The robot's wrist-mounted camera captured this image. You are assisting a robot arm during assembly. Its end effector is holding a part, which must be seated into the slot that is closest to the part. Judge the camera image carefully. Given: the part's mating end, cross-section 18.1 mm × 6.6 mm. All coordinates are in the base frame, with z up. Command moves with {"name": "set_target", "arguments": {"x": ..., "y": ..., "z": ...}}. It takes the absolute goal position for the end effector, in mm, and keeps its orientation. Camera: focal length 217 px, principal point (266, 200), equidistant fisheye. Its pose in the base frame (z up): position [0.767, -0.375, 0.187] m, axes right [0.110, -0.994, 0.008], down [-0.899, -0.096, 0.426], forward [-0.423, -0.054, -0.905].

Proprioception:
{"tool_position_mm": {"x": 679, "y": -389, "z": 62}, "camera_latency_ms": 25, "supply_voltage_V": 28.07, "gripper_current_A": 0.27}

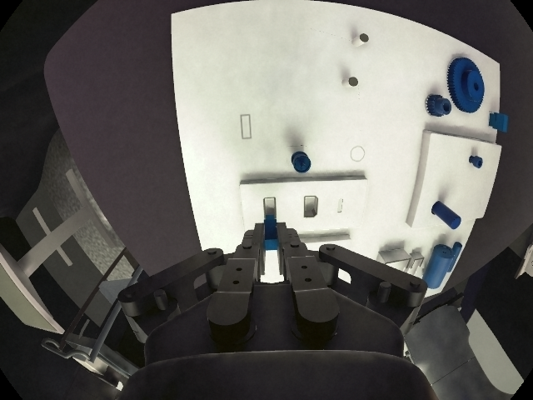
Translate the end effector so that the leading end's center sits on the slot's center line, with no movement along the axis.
{"name": "set_target", "arguments": {"x": 679, "y": -389, "z": 62}}
